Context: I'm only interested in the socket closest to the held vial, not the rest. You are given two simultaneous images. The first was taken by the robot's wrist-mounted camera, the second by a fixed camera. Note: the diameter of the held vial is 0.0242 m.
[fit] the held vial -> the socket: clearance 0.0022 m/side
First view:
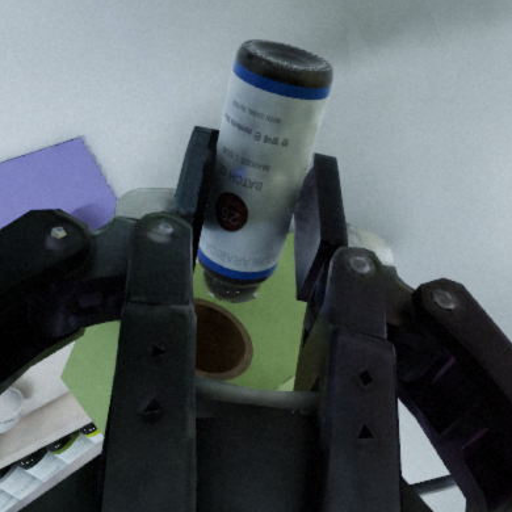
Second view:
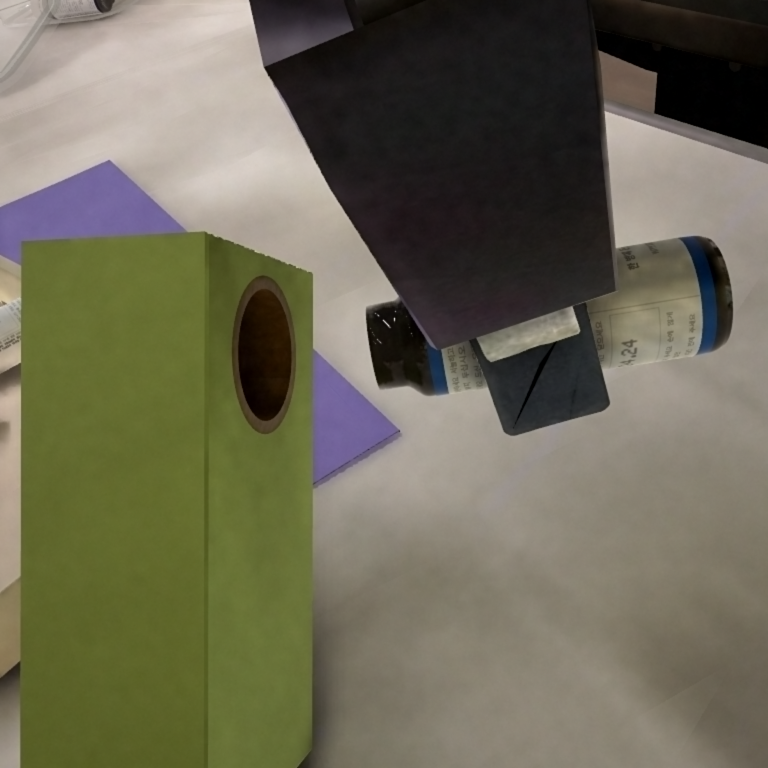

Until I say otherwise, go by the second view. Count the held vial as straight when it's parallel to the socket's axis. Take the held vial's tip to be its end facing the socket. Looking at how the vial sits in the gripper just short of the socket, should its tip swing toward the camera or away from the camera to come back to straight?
Its tip should swing 10° away from the camera.

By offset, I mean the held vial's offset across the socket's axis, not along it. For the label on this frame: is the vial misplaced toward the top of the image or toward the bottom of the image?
Top

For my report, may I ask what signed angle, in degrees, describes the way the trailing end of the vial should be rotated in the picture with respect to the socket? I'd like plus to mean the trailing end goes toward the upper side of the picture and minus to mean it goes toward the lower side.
-9°

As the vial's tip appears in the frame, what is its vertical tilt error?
Tip tilted down

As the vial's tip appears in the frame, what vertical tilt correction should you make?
Tip tilted up

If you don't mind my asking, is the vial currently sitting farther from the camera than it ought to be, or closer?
farther

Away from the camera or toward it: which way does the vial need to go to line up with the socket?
toward

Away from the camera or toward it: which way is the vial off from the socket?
away
